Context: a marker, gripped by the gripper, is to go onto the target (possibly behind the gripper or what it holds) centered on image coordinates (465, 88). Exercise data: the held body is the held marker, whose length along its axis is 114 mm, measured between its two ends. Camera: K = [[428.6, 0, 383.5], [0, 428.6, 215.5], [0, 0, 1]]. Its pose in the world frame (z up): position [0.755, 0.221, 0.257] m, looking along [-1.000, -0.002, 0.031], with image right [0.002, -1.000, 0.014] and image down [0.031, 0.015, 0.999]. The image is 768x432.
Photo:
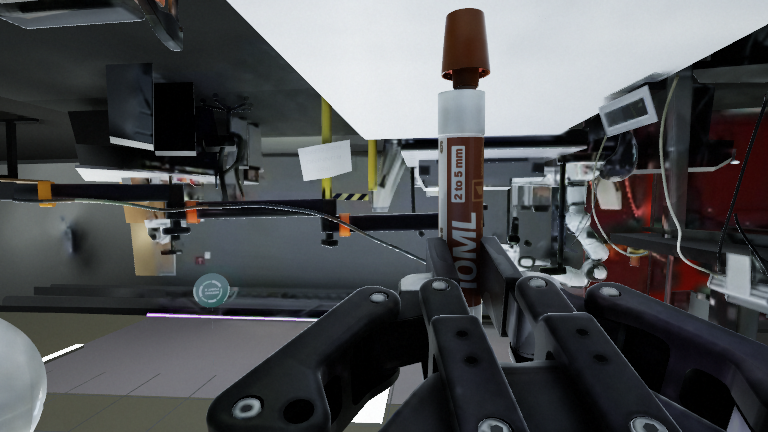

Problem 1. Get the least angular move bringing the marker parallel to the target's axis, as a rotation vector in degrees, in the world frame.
[0, 6, 0]

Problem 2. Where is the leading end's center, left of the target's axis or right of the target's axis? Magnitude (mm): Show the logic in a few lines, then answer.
Leading end at [461, 92], target at [465, 88]
Gap along the axis ≈ 3.0 mm
Pushed straight on, it lands at [461, 85]
Its miss has a component of 4.4 px left
Scale that way ≈ 2.65 px/mm
Offset = 4.4 / 2.65 = 1.7 mm
Answer: left, 1.7 mm

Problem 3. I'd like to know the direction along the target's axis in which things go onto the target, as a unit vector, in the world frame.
[0.00, 0.00, -1.00]

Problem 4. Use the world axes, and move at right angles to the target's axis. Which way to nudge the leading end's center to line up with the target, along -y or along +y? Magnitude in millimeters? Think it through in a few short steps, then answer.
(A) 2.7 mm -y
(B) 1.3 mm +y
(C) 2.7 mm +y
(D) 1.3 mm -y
Move right ≈ 1.7 mm, along [0.19, -0.98, 0.00]
Move farther from the camera ≈ 5.7 mm, along [-0.98, -0.19, 0.00]
y: 1.7 × -0.98 + 5.7 × -0.19 = -2.7 mm
Answer: A

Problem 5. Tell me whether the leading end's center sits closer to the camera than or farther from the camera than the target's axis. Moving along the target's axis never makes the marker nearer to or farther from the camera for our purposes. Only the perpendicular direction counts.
closer

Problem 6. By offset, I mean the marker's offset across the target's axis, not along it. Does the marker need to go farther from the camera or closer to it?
Farther from the camera, by 5.7 mm.

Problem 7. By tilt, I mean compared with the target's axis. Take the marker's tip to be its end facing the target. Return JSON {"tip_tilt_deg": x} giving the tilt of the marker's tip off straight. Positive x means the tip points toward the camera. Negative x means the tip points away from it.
{"tip_tilt_deg": 5}

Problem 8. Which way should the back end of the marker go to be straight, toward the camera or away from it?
Toward the camera, by 5°.

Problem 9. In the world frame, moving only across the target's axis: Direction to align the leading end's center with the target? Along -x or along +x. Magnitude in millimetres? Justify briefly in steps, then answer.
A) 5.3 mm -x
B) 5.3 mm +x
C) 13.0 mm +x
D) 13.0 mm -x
Move right ≈ 1.7 mm, along [0.19, -0.98, 0.00]
Move farther from the camera ≈ 5.7 mm, along [-0.98, -0.19, 0.00]
x: 1.7 × 0.19 + 5.7 × -0.98 = -5.3 mm
Answer: A

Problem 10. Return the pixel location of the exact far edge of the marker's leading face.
[461, 96]

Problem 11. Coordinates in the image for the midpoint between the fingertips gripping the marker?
[459, 260]

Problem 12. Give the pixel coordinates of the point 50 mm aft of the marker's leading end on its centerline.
[460, 223]

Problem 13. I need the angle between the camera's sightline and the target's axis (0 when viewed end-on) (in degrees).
76°

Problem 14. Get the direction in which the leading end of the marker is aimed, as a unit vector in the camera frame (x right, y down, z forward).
[-0.02, -0.99, -0.13]
